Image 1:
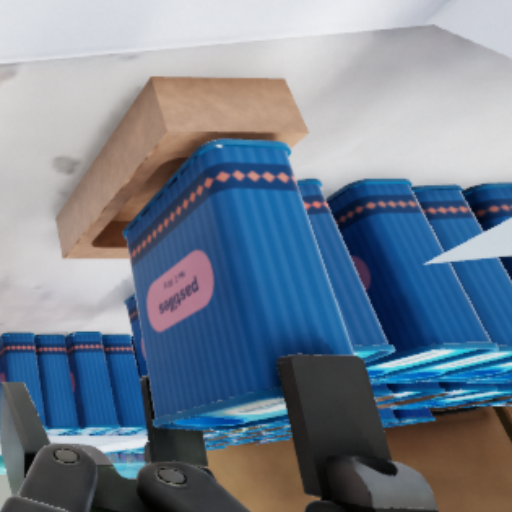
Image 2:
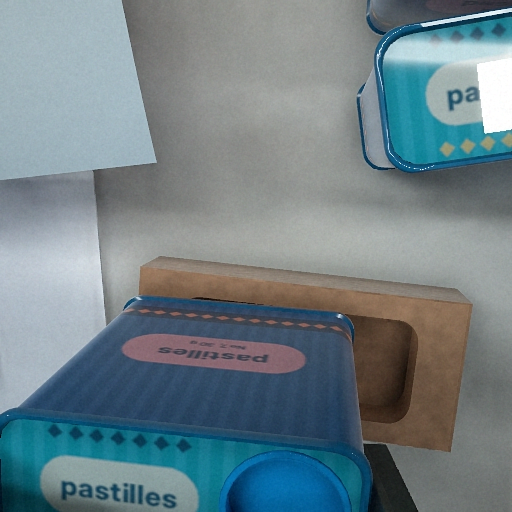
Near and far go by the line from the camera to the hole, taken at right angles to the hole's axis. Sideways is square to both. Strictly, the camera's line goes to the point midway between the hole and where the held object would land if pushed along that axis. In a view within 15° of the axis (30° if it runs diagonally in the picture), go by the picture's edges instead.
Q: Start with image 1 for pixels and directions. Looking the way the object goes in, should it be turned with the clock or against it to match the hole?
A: With it
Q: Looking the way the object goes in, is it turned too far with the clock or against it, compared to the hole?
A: Against it
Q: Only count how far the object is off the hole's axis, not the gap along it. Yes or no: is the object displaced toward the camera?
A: Yes
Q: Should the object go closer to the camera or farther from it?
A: Farther
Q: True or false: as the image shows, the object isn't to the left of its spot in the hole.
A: True
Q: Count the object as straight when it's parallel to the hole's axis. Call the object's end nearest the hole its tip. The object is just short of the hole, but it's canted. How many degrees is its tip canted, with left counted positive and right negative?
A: -3°
